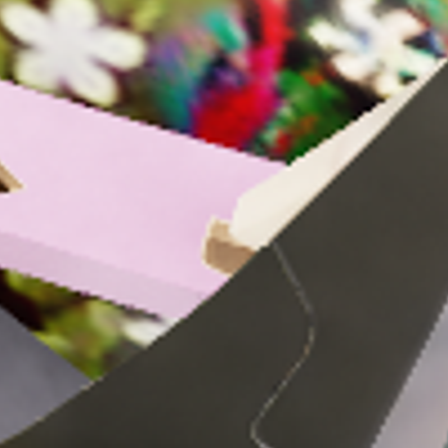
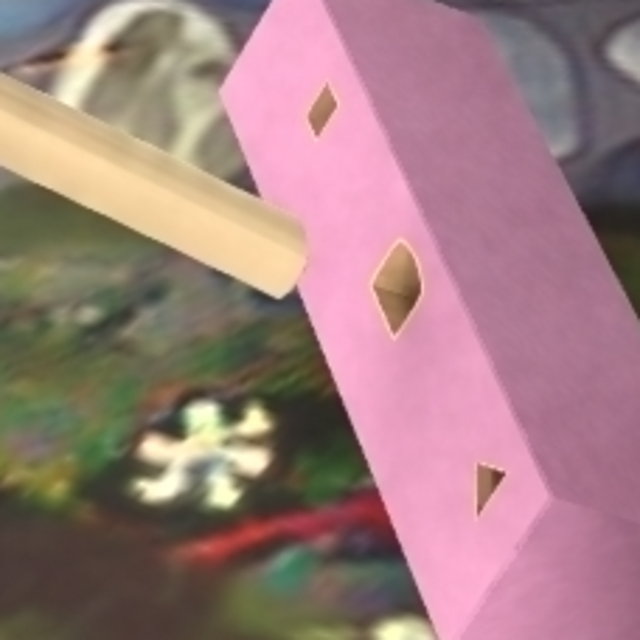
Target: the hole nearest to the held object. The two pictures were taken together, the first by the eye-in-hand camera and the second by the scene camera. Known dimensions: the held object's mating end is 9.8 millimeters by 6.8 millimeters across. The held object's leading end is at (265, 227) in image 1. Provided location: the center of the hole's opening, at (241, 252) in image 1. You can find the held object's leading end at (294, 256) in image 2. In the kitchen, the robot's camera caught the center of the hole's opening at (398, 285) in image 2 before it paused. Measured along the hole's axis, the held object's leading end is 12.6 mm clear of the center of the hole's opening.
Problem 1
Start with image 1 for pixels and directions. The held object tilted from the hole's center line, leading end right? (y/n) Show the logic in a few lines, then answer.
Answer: Leading end at (265, 227)
10 mm back along its center line: (280, 219)
If it were straight, that would be at (275, 211)
The difference has a component of 5.5 px right
At about 7.46 px/mm, that's 5.5 / 7.46 = 0.7 mm
Its rear end leans asin(0.7 / 10) = 4° that way, so its leading end points left
=> no
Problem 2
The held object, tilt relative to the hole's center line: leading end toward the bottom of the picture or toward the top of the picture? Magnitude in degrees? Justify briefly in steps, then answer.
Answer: Leading end at (265, 227)
10 mm back along its center line: (280, 219)
If it were straight, that would be at (275, 211)
The difference has a component of 7.3 px toward the bottom of the picture
At about 7.2 px/mm, that's 7.3 / 7.2 = 1.0 mm
Its rear end leans asin(1.0 / 10) = 6° that way, so its leading end points toward the top of the picture
=> up, 6 deg
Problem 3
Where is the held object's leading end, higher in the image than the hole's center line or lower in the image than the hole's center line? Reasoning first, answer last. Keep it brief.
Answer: Leading end at (265, 227), hole at (241, 252)
Gap along the axis ≈ 12.6 mm
Pushed straight in, it lands at (254, 245)
Its miss has a component of 7.0 px toward the top of the picture
Scale that way ≈ 6.6 px/mm
Offset = 7.0 / 6.6 = 1.1 mm
=> higher
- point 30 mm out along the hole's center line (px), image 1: (268, 207)
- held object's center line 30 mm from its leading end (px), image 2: (65, 148)
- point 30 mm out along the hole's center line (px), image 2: (169, 209)
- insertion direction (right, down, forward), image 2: [0.83, 0.27, 0.48]
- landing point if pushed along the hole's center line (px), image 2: (388, 287)
